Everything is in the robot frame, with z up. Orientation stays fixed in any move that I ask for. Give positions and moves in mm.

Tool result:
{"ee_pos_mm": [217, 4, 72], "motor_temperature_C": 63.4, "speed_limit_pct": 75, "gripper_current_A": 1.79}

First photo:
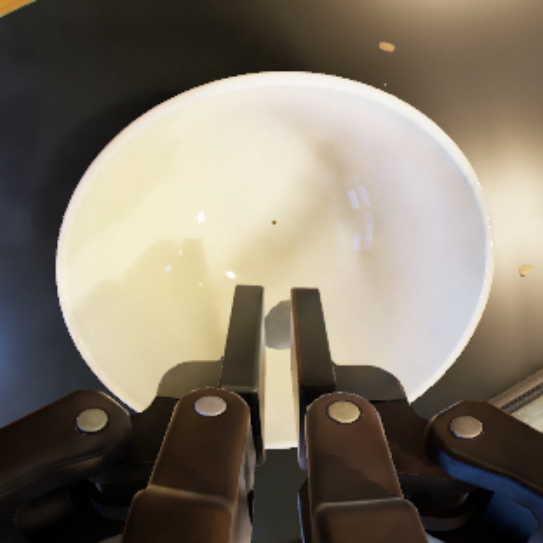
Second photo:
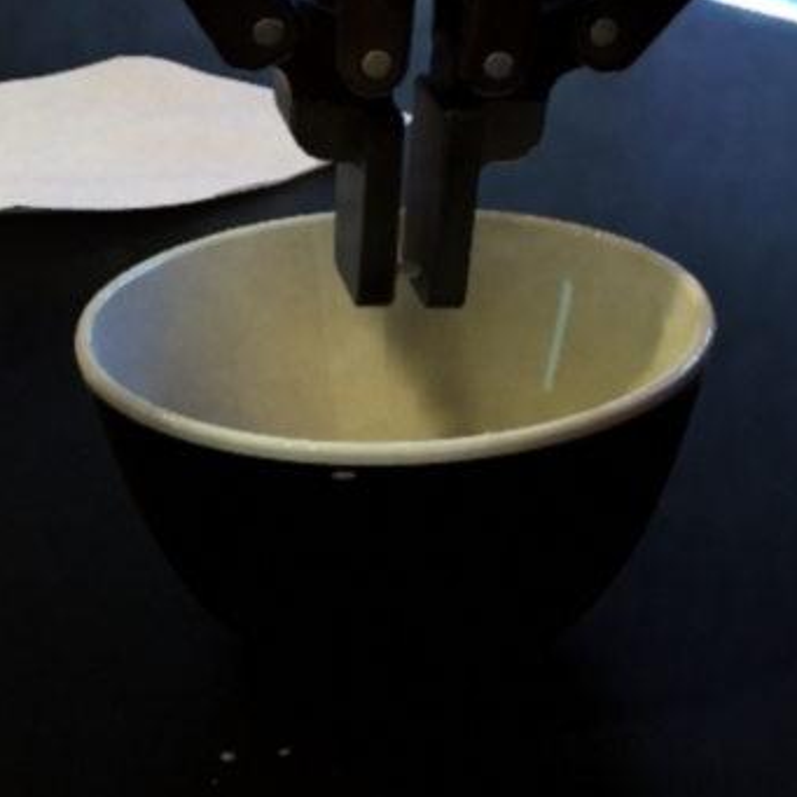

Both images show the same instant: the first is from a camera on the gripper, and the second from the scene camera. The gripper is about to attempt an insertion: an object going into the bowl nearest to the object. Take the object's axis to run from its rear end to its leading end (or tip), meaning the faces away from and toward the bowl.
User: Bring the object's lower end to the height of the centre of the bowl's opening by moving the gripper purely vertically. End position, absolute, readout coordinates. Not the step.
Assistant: [217, 4, 66]

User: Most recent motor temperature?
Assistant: 63.4 C

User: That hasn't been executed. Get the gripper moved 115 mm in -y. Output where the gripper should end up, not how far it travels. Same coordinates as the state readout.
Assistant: [217, -111, 72]
